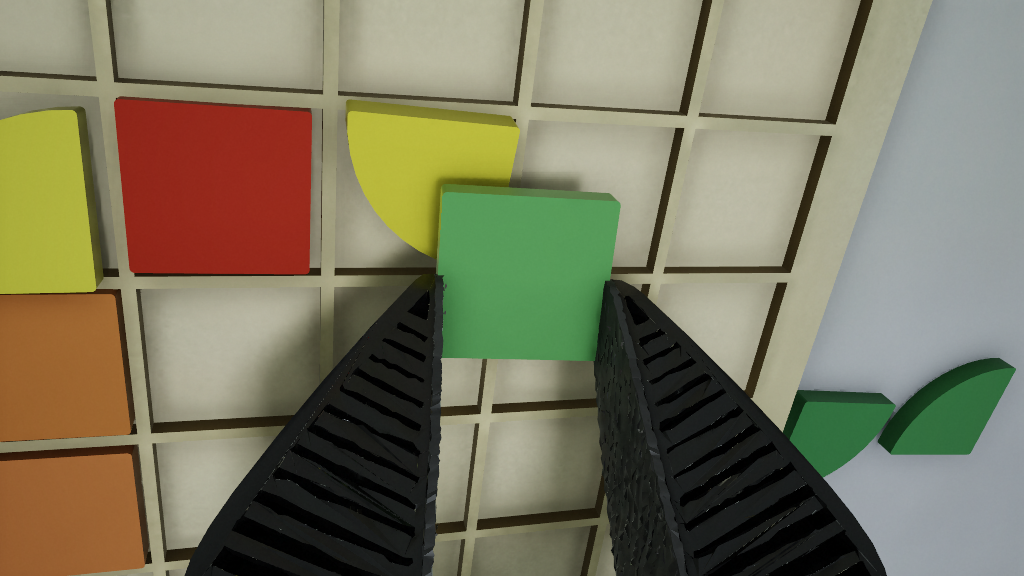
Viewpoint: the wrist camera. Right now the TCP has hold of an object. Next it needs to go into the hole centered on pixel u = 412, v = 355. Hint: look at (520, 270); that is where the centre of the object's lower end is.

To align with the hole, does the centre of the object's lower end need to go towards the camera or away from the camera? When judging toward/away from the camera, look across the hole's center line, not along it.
Away
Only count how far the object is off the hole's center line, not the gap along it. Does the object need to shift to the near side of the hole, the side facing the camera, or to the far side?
far
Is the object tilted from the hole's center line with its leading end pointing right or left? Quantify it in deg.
Right, 5.1°
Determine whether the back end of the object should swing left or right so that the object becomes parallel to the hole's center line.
Right
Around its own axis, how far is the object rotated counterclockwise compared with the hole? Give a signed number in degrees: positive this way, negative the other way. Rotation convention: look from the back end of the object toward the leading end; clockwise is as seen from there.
0.7
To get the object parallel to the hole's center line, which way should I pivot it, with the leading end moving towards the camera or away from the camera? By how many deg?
Towards, 7.2°
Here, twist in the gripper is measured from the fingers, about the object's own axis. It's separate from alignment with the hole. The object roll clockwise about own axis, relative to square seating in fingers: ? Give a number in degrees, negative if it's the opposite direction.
0.2
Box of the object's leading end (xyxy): [431, 183, 613, 347]
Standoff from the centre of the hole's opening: 13.3 mm
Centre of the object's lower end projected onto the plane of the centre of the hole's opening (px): (500, 237)
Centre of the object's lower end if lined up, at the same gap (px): (423, 396)
